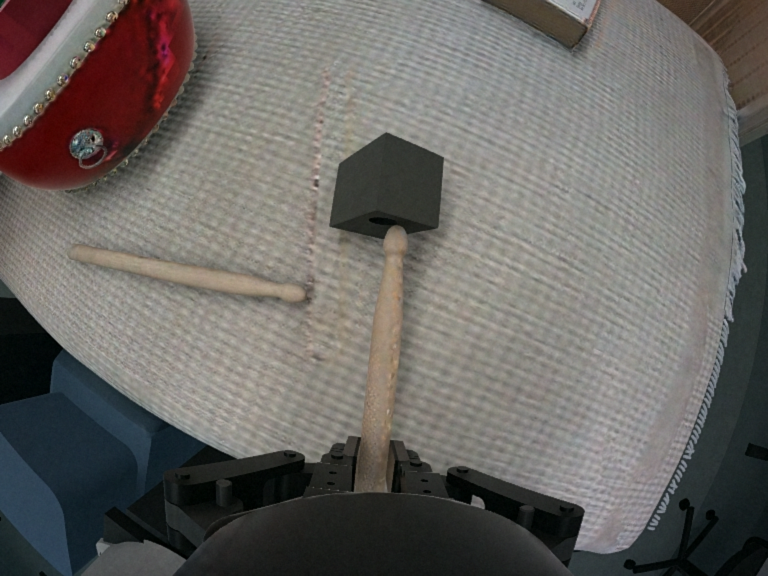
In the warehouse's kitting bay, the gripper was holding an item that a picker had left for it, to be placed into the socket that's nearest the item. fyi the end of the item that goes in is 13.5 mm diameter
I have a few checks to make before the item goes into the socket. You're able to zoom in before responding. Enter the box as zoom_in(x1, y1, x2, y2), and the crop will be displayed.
zoom_in(340, 190, 460, 310)
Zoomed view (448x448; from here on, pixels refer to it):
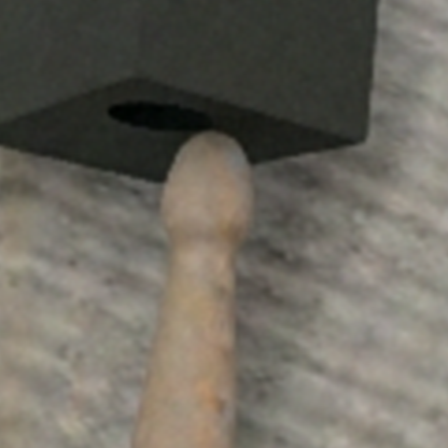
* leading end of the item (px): (215, 135)
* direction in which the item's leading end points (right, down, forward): [0.10, -0.98, 0.18]
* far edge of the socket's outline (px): (160, 130)
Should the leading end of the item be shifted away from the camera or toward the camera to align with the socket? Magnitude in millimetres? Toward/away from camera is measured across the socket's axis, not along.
Unclear from this view: somewhere between 9.0 mm toward and 0.0 mm. A closer look or another angle would help.
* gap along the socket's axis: 1.3 mm
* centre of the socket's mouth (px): (161, 117)
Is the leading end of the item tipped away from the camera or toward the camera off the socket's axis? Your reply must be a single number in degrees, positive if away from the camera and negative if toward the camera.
+6.8
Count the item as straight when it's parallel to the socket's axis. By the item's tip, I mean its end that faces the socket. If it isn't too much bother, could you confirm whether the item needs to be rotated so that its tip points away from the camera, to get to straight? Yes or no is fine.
No
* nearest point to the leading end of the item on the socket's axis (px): (160, 125)
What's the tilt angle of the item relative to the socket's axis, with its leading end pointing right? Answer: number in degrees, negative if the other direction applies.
-0.6
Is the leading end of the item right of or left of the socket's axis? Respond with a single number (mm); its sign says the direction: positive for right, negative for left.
+8.2
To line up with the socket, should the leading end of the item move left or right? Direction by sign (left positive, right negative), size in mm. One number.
+8.2
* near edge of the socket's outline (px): (161, 103)
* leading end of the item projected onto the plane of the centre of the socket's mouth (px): (215, 127)
